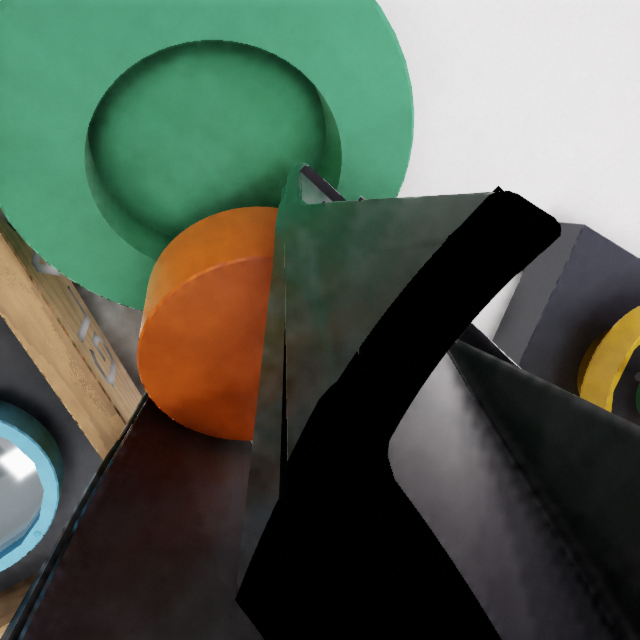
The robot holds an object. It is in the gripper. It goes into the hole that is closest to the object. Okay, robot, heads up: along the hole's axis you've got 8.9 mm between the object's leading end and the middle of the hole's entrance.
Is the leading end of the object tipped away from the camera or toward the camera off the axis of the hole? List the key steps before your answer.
If it were straight, the object would be seen about 47° from end-on
It's seen about 36° from end-on
Its rear end leans 47 - 36 = 11° toward the camera, so its leading end points away from the camera
Answer: away
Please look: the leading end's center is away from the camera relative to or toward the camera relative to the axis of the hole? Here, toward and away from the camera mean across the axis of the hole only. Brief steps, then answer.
Leading end at (258, 304), hole at (223, 178)
Gap along the axis ≈ 8.9 mm
Pushed straight in, it lands at (249, 270)
Its miss has a component of 93.7 px away from the camera
Scale that way ≈ 4.86 px/mm
Offset = 93.7 / 4.86 = 19.3 mm
Answer: away
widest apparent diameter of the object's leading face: 213 px
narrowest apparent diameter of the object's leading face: 172 px
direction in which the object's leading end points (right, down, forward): [-0.19, -0.61, 0.77]
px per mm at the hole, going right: 6.6
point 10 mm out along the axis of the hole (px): (233, 217)
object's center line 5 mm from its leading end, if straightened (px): (263, 325)
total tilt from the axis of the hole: 11 deg
